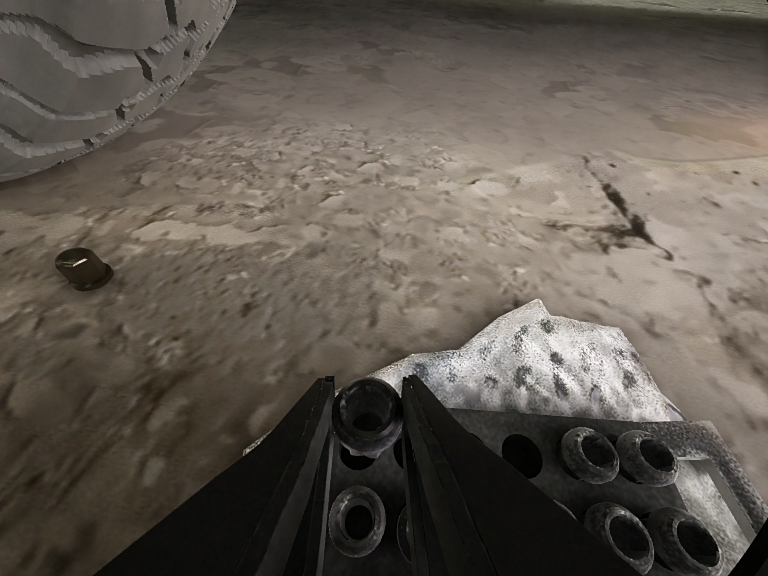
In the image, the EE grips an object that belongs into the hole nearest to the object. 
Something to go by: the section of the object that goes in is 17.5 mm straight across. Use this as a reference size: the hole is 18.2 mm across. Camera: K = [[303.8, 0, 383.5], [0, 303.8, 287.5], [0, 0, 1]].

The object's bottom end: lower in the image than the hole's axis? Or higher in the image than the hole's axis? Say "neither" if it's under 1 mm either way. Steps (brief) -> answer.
Lower end at (367, 433), hole at (358, 447)
Gap along the axis ≈ 39.0 mm
Pushed straight in, it lands at (366, 457)
Its miss has a component of 10.2 px toward the bottom of the picture
Scale that way ≈ 2.43 px/mm
Offset = 10.2 / 2.43 = 4.2 mm
Final answer: Lower
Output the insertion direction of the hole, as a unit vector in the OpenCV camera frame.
[-0.05, 0.65, 0.76]
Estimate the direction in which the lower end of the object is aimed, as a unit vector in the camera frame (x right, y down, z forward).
[-0.05, 0.64, 0.76]
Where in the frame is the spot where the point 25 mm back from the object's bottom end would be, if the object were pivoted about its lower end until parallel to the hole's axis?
(367, 409)
